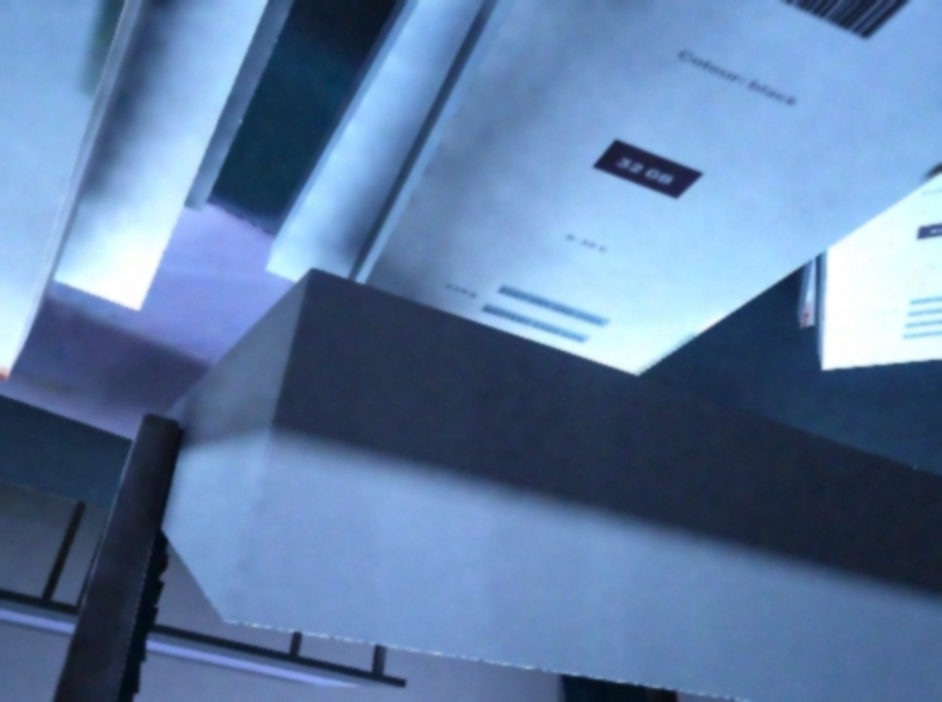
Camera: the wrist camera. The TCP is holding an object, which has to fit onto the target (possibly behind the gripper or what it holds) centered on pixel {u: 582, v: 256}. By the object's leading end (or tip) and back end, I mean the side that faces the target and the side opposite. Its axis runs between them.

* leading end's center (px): (419, 441)
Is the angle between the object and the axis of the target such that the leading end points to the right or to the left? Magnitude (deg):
6° right
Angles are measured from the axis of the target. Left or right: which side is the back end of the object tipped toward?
Left
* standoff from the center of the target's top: 54.1 mm
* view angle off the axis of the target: 51°
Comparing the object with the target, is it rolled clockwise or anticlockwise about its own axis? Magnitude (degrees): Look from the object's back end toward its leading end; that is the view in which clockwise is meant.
7° clockwise
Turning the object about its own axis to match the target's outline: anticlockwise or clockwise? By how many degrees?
7° anticlockwise
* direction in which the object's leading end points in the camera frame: [0.21, -0.95, 0.24]
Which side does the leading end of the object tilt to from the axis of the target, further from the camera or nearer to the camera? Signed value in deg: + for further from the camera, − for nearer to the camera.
-16
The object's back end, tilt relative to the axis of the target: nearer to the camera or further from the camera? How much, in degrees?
16° further
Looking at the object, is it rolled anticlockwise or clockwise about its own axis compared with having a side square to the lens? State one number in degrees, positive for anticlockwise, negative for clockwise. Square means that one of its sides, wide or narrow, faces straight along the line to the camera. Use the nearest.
-23
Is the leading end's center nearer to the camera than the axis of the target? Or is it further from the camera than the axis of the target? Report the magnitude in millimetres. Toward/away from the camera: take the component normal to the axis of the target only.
8.8 mm nearer
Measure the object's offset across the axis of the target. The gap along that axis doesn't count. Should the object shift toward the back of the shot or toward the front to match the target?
Toward the back
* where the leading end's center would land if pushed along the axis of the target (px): (444, 229)
